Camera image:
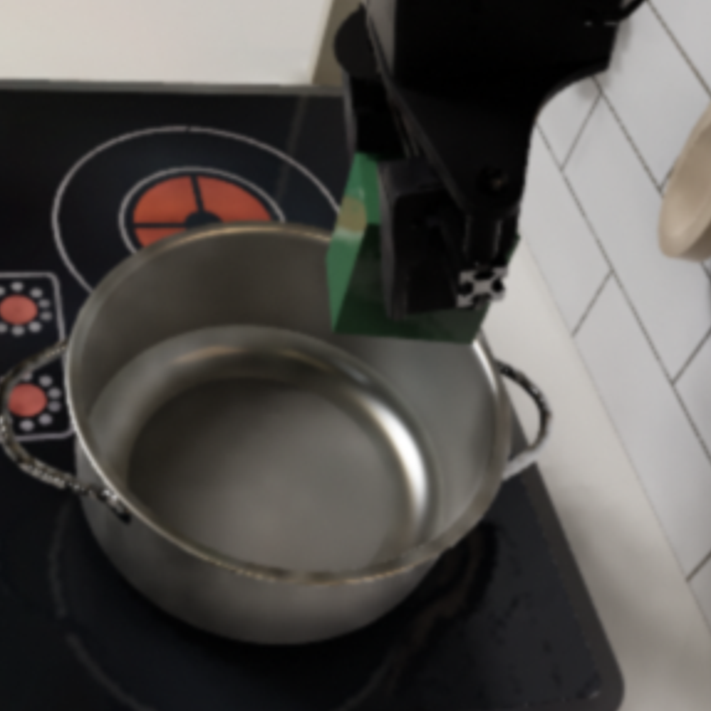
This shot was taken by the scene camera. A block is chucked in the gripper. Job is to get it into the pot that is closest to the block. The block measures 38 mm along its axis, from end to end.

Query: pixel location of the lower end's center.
(397, 300)

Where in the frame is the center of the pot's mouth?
(293, 379)

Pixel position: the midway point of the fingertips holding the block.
(411, 252)

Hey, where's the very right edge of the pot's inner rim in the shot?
(498, 452)

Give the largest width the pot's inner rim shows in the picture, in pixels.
432

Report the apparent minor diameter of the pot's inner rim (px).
333

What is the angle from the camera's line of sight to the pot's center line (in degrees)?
39.8

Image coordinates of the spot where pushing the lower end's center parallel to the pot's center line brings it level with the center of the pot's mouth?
(370, 369)

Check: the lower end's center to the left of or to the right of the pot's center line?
right

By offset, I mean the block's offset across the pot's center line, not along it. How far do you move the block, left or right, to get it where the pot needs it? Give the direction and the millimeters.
18.8 mm left

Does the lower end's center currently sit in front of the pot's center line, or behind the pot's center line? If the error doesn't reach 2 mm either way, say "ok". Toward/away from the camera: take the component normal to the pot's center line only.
behind

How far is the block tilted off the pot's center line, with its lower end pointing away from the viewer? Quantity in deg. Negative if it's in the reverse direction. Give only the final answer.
-0.5

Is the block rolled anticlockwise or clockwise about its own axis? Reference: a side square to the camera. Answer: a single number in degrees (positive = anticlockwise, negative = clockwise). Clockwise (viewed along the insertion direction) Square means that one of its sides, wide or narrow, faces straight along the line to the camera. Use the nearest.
20.5
